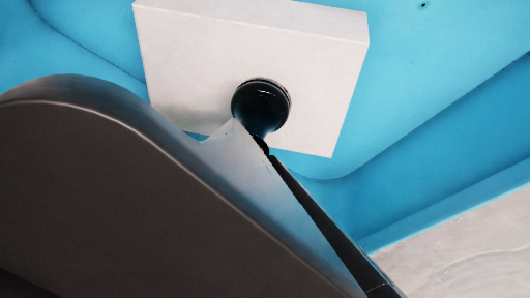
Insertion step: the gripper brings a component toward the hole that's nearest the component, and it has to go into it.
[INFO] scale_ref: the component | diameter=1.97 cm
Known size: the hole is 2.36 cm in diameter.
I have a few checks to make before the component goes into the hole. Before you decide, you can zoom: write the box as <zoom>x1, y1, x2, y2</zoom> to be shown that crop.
<zoom>200, 0, 390, 190</zoom>
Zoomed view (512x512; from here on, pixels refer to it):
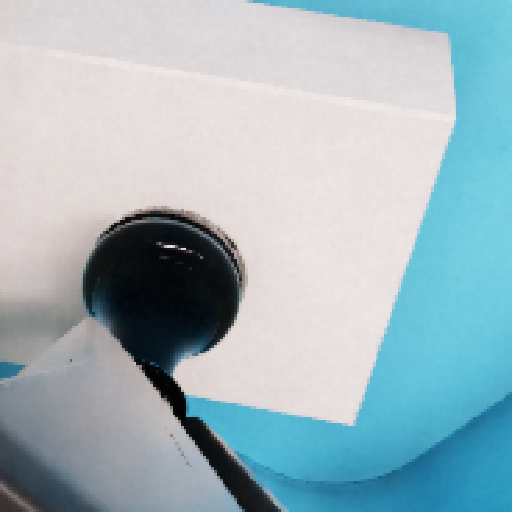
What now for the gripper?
Move the component 13.8 mm to the far side. Then guide it straight in.
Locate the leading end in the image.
[167, 271]
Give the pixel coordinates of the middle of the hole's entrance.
[168, 274]
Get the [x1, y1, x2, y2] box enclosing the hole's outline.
[92, 207, 246, 334]
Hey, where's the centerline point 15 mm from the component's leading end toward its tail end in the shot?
[145, 345]
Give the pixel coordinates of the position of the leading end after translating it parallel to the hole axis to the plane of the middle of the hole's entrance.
[188, 198]
